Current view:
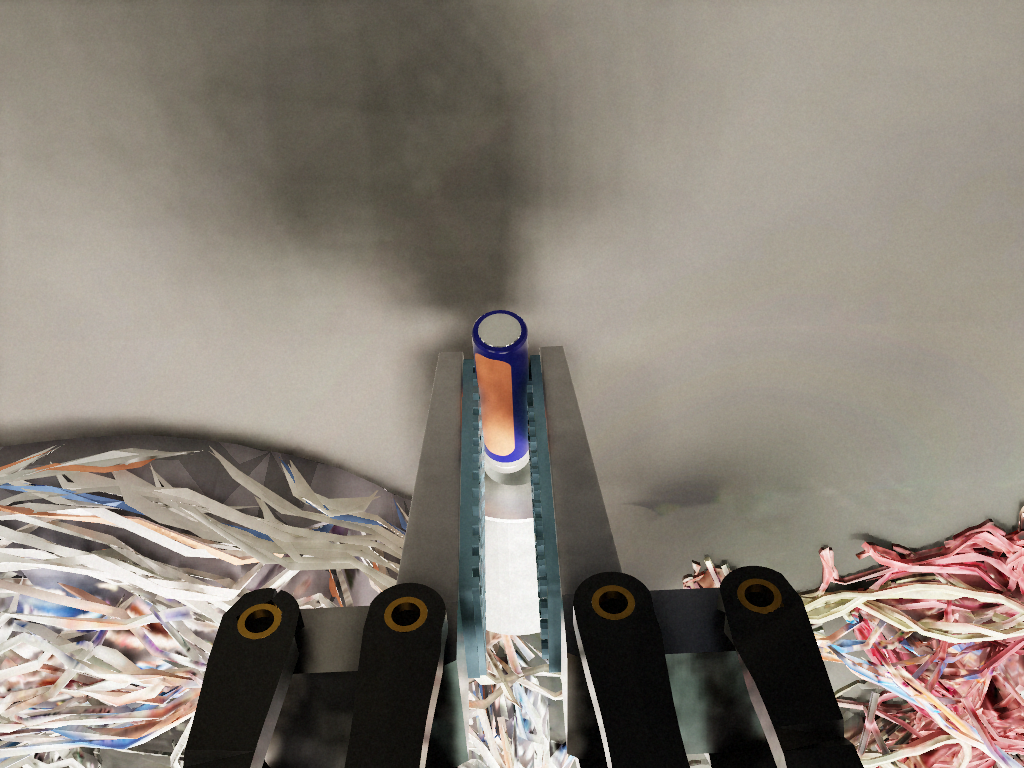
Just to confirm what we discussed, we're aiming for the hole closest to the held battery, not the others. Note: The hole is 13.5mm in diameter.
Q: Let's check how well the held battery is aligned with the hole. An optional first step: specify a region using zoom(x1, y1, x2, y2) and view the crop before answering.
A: zoom(390, 290, 630, 530)
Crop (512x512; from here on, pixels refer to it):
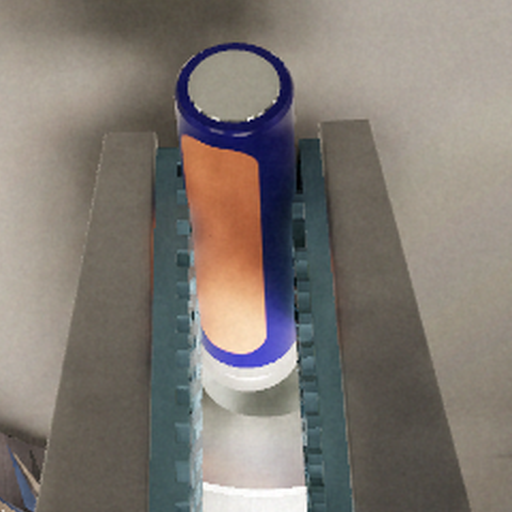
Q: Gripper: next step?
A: Tilt the held battery's back end 16.3° to the far side, pivoting on its leading end. Shift the held battery 1.6 mm right. Then push it straight in.
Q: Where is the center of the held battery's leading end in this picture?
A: (249, 355)
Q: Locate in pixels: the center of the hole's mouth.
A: (265, 372)
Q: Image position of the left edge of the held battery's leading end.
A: (200, 357)
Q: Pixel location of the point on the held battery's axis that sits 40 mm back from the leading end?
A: (235, 117)
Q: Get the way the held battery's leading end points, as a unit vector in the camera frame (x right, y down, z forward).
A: [0.03, 0.58, 0.81]
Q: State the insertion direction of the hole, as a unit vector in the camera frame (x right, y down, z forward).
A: [0.02, 0.79, 0.61]
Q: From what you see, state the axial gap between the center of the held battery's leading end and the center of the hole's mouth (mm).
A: 2.9 mm
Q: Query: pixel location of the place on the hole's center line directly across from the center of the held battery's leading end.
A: (264, 351)
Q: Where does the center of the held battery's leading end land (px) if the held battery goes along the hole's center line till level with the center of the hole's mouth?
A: (250, 376)
